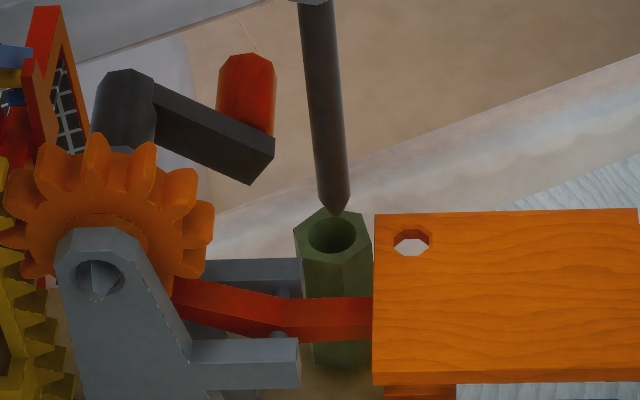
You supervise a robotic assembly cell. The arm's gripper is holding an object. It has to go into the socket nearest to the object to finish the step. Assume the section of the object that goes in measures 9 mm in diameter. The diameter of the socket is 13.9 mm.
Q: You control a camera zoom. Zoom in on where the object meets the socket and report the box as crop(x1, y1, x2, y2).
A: crop(230, 100, 460, 330)
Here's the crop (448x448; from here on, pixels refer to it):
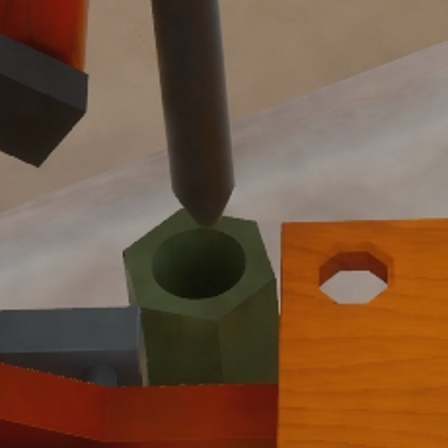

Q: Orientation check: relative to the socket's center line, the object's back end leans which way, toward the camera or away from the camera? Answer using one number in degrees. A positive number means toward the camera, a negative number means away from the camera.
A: 0

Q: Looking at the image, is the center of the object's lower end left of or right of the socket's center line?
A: Right

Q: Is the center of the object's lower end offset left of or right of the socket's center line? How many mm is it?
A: 1.8 mm right

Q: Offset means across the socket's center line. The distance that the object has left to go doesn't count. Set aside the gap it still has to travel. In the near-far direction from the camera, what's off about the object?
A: It's too near the camera.

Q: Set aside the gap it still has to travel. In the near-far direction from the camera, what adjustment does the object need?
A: Move it farther from the camera.

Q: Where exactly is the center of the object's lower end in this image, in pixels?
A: (206, 217)

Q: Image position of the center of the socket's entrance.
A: (198, 263)

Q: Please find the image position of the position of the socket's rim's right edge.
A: (246, 258)

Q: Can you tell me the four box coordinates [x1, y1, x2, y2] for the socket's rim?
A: [151, 228, 246, 299]

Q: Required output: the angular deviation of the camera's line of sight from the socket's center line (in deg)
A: 42

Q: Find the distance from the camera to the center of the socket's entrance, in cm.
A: 45.9 cm

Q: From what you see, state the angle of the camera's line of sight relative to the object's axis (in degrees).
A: 43

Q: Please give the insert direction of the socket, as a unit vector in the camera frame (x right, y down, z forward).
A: [0.08, 0.68, 0.73]

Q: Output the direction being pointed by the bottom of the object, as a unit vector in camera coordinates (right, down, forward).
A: [0.07, 0.69, 0.72]

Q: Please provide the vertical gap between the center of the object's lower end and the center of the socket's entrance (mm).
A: 14.2

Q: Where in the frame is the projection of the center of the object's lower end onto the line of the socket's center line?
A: (191, 196)

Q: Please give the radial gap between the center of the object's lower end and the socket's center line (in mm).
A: 4.6
